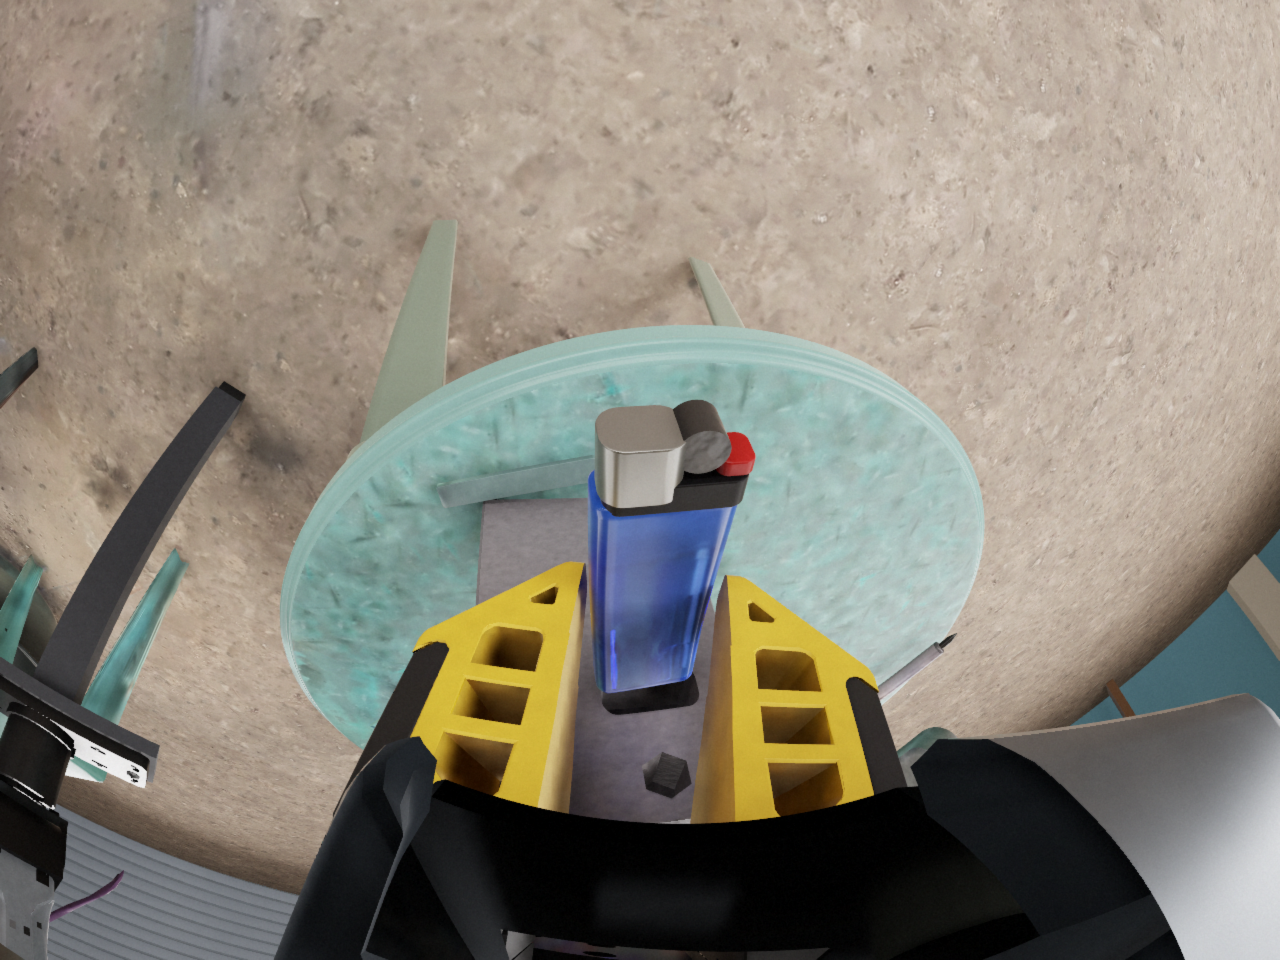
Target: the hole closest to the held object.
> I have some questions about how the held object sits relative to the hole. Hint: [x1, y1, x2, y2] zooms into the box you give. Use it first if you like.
[440, 320, 980, 860]
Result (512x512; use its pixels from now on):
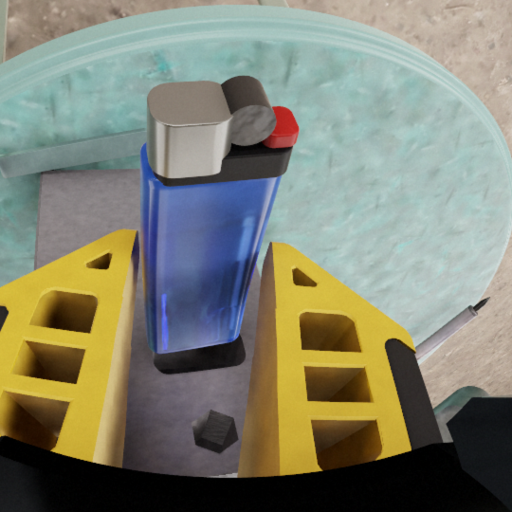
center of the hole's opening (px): (198, 351)
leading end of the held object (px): (192, 331)
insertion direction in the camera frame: [-0.10, 0.79, 0.61]
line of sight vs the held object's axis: 26°
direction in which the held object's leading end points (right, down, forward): [-0.06, 0.71, 0.70]
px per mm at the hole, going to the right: 3.4
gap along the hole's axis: 15.1 mm
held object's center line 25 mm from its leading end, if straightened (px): (203, 273)
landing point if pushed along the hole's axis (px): (187, 359)
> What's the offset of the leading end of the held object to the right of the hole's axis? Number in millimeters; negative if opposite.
-2.9
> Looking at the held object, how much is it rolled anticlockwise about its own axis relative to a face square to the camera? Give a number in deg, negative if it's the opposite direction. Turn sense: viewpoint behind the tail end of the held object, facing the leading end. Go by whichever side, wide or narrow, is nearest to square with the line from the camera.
18
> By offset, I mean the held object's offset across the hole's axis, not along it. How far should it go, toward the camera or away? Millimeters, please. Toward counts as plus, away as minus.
-3.5 mm
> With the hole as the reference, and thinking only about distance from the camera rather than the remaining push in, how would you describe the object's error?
Closer to the camera than the target
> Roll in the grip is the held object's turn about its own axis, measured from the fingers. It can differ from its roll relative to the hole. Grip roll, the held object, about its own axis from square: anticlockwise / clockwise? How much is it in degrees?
14° anticlockwise
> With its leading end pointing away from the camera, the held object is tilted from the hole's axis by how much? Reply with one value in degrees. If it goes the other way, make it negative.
7
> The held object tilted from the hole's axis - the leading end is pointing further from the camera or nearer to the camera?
further
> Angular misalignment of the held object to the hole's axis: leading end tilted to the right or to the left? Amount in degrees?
1° right
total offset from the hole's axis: 4.6 mm
